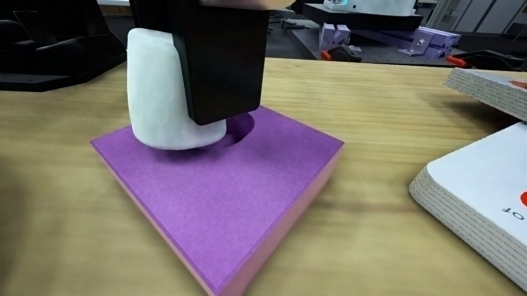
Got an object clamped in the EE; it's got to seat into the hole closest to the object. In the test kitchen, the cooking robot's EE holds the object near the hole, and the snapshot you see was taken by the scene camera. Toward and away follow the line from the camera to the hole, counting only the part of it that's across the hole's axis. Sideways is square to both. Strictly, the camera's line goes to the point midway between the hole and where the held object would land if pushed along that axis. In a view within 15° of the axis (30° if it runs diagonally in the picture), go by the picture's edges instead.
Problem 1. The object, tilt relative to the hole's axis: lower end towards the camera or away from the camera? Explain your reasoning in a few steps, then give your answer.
If it were straight, the object would be seen about 56° from end-on
It's seen about 61° from end-on
Its tail end leans 61 - 56 = 5° away from the camera, so its lower end points towards the camera
So: towards
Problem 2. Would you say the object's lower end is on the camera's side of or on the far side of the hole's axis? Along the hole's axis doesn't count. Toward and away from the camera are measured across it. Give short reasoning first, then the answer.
Lower end at [181, 132], hole at [216, 123]
Gap along the axis ≈ 4.2 mm
Pushed straight in, it lands at [184, 142]
Its miss has a component of 13.2 px towards the camera
Scale that way ≈ 1.48 px/mm
Offset = 13.2 / 1.48 = 8.9 mm
So: camera's side
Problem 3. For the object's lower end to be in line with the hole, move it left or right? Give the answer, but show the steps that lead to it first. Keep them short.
Lower end at [181, 132], hole at [216, 123]
Gap along the axis ≈ 4.2 mm
Pushed straight in, it lands at [184, 142]
Its miss has a component of 35.0 px left
Scale that way ≈ 2.69 px/mm
Offset = 35.0 / 2.69 = 13.0 mm
So: right
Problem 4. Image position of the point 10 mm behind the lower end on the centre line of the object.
[182, 105]
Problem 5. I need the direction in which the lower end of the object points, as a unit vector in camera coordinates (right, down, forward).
[-0.24, 0.84, 0.49]
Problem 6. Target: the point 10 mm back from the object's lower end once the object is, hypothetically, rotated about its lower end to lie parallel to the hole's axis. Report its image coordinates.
[174, 107]
